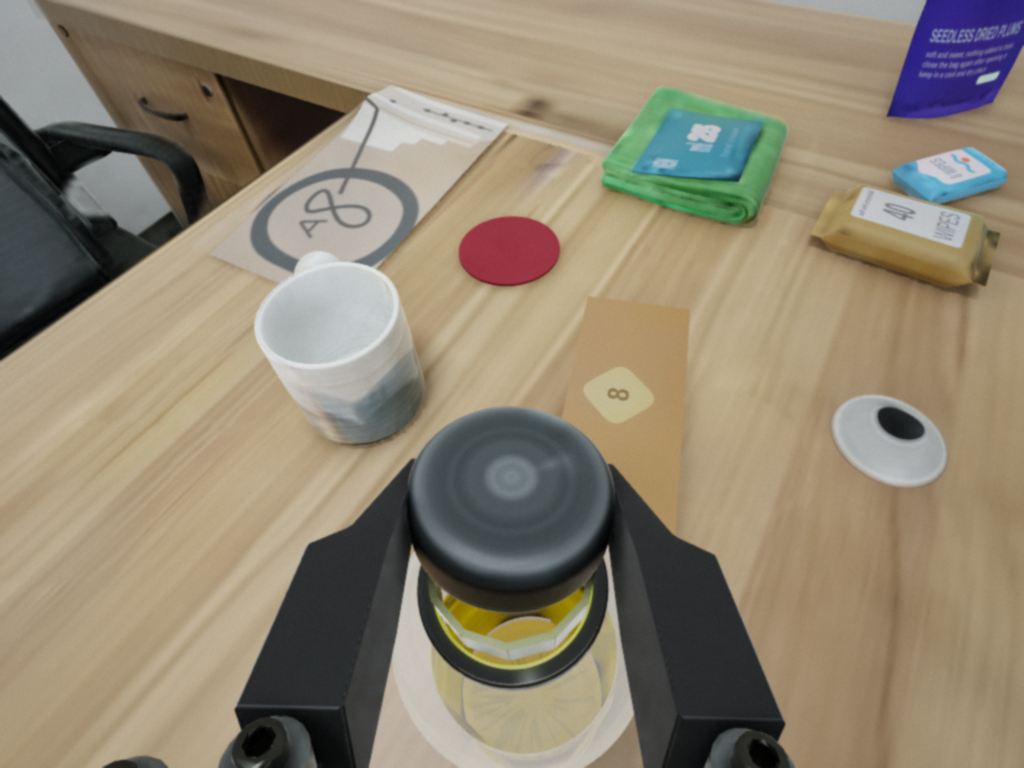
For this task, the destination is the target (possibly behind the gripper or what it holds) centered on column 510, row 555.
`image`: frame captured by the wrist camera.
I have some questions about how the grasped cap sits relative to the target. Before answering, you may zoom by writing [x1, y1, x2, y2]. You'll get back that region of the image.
[260, 380, 630, 750]
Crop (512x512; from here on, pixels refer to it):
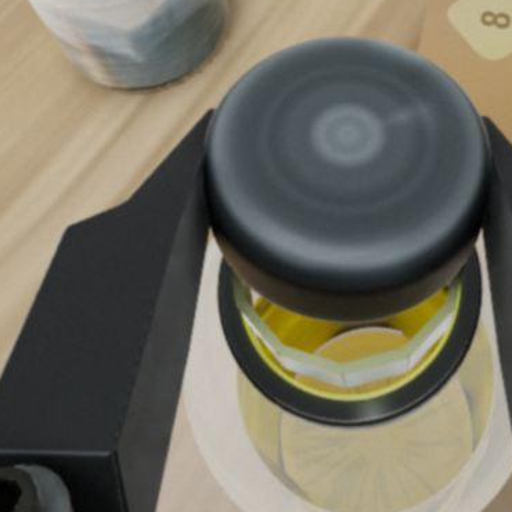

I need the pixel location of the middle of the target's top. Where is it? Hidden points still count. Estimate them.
(347, 243)

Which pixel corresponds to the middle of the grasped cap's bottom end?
(346, 185)

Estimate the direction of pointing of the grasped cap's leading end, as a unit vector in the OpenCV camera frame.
[-0.02, 0.69, 0.72]

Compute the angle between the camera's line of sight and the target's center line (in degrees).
19°

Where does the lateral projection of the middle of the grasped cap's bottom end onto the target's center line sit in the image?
(345, 235)

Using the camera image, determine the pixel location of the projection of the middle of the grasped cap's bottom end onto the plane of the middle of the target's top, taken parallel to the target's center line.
(347, 193)

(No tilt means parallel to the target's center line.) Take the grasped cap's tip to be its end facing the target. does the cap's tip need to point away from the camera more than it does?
yes

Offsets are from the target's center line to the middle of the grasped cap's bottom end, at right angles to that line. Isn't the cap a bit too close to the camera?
No

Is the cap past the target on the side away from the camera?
Yes
